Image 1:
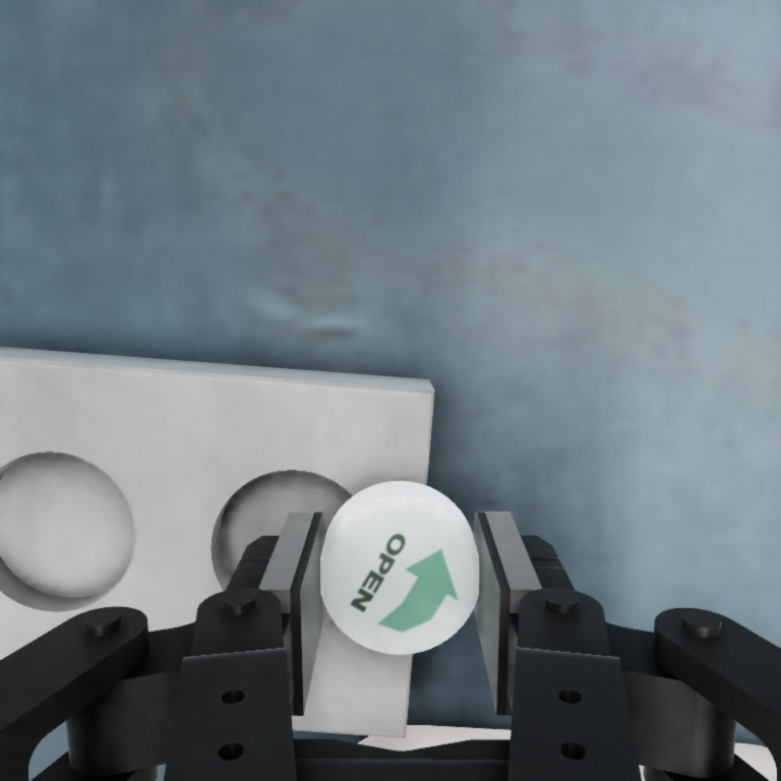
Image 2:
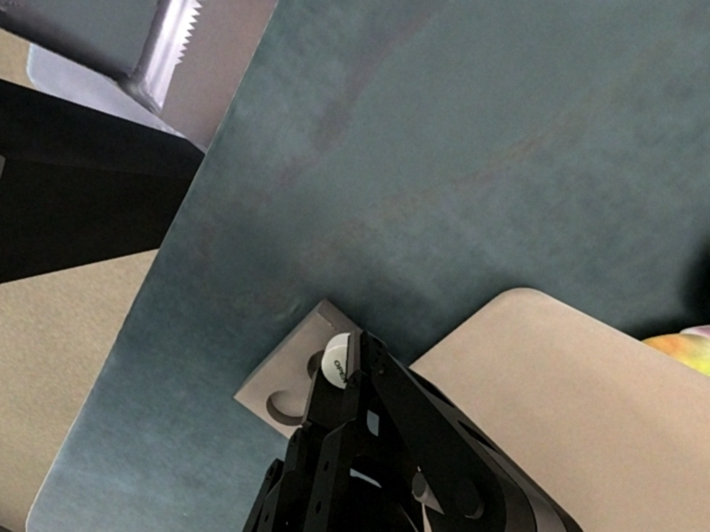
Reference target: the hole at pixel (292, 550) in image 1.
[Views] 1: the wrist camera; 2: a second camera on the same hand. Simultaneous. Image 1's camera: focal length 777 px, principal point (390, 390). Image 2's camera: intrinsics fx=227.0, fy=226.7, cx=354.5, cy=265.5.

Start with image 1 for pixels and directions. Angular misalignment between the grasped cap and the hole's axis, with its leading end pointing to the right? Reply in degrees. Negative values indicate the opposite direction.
1
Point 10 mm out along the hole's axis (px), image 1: (286, 566)
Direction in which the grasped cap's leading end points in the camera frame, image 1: [0.01, -0.09, 1.00]
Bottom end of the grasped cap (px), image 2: (349, 354)
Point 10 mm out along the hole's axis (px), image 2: (328, 381)
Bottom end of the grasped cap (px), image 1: (399, 555)
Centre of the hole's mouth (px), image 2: (331, 370)
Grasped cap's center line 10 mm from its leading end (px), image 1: (399, 571)
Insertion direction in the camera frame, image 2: [0.09, -0.28, 0.96]
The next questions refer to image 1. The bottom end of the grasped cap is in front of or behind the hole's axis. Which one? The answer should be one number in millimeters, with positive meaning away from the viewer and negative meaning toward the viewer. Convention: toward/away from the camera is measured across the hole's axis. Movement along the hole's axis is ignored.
-4.2
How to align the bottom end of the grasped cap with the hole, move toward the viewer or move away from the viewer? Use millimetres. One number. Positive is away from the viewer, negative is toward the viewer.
4.2
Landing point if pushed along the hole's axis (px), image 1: (399, 548)
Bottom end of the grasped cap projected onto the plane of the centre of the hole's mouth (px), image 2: (350, 349)
